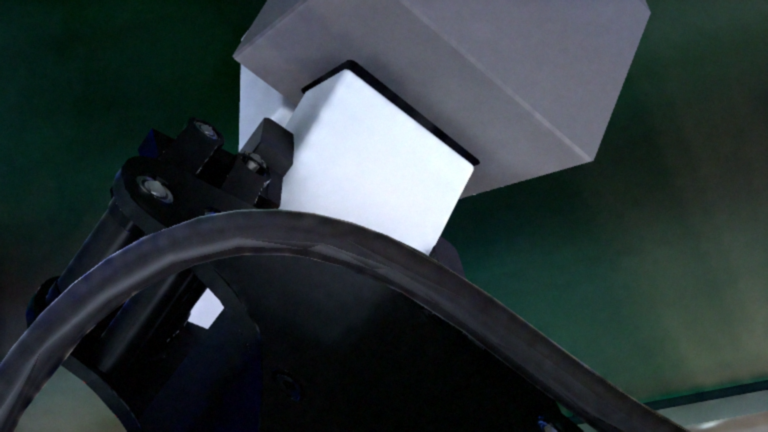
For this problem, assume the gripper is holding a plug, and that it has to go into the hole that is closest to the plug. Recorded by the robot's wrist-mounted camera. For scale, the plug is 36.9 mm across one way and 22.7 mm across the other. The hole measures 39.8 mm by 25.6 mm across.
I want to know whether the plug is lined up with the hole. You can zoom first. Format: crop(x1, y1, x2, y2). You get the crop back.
crop(190, 0, 600, 410)
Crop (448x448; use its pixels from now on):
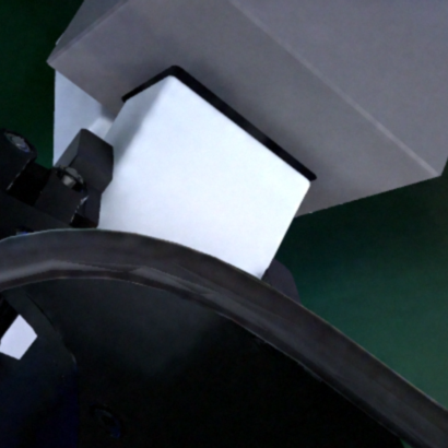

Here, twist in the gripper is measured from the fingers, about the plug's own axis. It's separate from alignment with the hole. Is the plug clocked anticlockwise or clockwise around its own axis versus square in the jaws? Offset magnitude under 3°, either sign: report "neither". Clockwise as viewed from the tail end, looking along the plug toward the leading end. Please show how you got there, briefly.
Across its leading end, its midline runs from [147, 85] to [284, 189]
Square in the fingers, that would run from [145, 87] to [287, 188]
So it's rolled about 4° clockwise
Final answer: clockwise

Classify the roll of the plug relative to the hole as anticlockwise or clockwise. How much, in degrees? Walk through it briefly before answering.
Across its leading end, its midline runs from [147, 85] to [284, 189]
Matched to the hole, that would run from [149, 85] to [283, 189]
So it's rolled about 2° anticlockwise
Final answer: anticlockwise, 2°

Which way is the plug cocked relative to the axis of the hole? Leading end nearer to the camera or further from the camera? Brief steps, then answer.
If it were straight, the plug would be seen about 61° from end-on
It's seen about 66° from end-on
Its tail end leans 66 - 61 = 5° further from the camera, so its leading end points nearer to the camera
Final answer: nearer

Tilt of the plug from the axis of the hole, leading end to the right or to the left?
right

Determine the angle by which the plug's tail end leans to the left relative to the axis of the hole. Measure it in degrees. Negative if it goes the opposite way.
+2

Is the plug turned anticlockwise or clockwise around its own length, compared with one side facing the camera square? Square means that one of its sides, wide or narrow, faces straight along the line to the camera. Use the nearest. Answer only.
clockwise

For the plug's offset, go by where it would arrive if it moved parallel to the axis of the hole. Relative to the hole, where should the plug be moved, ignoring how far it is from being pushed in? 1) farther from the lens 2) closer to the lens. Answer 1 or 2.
1
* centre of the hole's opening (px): [217, 137]
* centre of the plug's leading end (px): [218, 139]
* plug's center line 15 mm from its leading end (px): [185, 199]
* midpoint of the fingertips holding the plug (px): [162, 243]
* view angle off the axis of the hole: 61°
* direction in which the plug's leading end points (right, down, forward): [0.45, -0.83, 0.33]
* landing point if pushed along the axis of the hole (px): [227, 122]
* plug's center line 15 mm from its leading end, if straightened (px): [188, 198]
